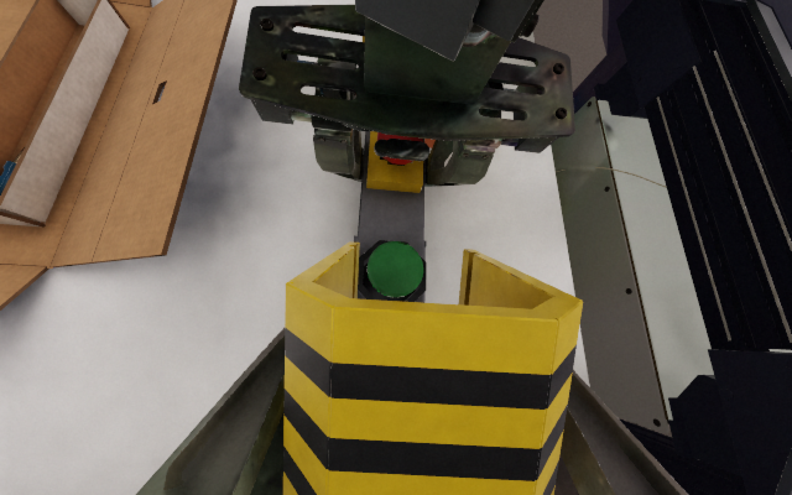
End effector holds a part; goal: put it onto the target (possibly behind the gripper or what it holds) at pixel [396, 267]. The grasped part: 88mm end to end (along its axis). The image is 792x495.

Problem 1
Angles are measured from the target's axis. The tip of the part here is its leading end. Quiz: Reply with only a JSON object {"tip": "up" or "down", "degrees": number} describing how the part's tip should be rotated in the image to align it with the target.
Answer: {"tip": "down", "degrees": 23}
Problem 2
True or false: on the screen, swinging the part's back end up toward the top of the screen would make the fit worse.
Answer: False
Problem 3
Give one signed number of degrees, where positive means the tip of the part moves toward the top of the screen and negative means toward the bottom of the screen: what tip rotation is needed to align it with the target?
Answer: -23
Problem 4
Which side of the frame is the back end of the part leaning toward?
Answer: Left
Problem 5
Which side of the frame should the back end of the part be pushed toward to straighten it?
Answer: Right
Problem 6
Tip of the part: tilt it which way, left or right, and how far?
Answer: 6° to the left
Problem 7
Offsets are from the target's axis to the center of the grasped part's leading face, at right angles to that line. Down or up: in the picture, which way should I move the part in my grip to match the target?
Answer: up
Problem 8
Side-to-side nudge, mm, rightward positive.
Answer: -3 mm
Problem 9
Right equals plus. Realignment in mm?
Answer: -3 mm
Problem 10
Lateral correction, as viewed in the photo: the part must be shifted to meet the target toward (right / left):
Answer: Left
